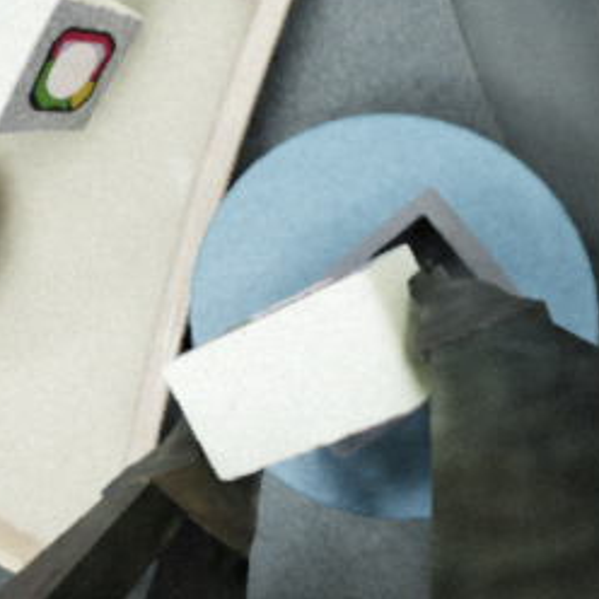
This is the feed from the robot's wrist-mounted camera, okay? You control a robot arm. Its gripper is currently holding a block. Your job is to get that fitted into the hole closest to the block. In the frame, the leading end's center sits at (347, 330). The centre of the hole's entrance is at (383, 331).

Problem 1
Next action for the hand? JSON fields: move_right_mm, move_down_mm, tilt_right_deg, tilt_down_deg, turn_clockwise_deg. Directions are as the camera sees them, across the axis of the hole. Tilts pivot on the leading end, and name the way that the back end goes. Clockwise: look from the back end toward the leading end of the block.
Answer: {"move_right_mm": 5.9, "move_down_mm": 1.4, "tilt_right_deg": 3, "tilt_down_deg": 0, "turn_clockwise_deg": -15}
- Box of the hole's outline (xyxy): [265, 209, 510, 441]
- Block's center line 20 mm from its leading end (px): (314, 359)
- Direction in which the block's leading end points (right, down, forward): [0.30, -0.27, 0.91]
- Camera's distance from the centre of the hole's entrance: 12.9 cm
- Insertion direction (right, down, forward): [0.26, -0.27, 0.93]
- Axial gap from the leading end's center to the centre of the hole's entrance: 6.4 mm
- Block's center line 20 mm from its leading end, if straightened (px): (319, 359)
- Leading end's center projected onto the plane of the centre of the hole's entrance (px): (354, 323)
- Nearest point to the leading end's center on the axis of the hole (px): (377, 339)
